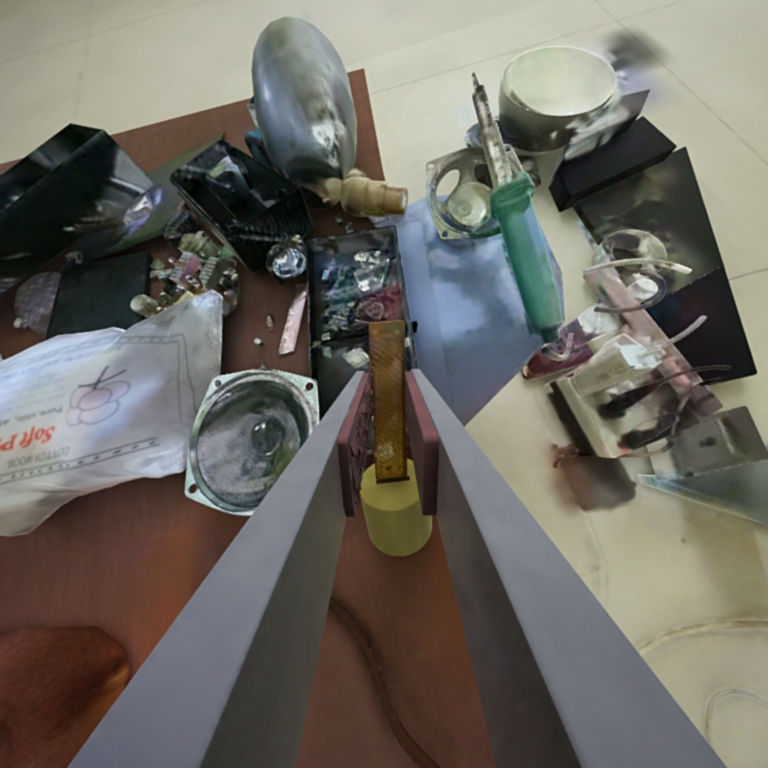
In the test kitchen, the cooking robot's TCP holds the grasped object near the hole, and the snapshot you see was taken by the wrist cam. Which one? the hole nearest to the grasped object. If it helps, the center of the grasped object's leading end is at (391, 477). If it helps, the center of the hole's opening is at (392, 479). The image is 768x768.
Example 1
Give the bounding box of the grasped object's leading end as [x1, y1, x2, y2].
[375, 476, 407, 479]
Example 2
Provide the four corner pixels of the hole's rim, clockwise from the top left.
(376, 479), (409, 475), (410, 480), (375, 484)
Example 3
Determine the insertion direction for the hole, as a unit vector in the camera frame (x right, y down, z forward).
[0.14, 0.93, 0.34]
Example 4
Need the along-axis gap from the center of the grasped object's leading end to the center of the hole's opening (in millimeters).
1.2
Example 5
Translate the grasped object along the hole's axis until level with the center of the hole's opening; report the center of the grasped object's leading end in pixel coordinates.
(391, 479)
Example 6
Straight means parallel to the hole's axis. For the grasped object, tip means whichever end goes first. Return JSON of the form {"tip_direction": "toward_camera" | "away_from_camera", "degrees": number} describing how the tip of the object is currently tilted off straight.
{"tip_direction": "toward_camera", "degrees": 3}
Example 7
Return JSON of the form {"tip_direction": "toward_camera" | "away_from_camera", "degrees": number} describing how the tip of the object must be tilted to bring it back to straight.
{"tip_direction": "away_from_camera", "degrees": 3}
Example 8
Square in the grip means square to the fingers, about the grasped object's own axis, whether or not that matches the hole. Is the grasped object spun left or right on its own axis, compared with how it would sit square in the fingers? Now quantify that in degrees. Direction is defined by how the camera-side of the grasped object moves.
0°
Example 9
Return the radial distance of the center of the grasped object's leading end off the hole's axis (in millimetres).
0.7
